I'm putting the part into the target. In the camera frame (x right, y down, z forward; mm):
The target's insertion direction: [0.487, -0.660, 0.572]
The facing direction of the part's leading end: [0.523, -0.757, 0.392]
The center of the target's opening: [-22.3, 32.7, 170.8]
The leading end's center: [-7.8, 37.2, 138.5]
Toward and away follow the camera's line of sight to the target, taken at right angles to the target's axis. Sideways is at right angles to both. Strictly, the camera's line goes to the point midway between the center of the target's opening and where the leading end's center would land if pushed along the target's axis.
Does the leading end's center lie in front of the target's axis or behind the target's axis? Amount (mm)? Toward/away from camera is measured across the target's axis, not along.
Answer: in front, 28.5 mm
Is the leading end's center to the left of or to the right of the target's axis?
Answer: right
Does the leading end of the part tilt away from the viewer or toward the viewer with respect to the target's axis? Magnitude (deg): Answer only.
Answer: toward, 12°
